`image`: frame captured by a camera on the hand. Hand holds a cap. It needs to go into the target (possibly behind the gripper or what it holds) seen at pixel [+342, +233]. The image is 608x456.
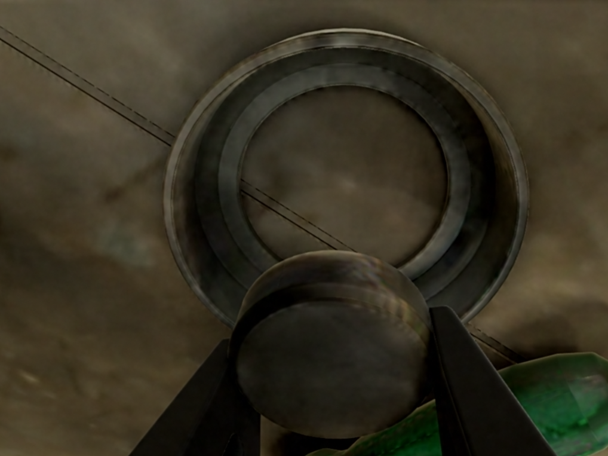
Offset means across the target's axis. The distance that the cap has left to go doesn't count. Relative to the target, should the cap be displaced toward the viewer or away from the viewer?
Toward the viewer
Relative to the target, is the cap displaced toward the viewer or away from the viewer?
Away from the viewer
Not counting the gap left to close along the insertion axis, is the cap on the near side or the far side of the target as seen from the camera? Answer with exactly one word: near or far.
far
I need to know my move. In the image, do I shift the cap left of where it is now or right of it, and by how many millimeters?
Right of it, 0.8 mm
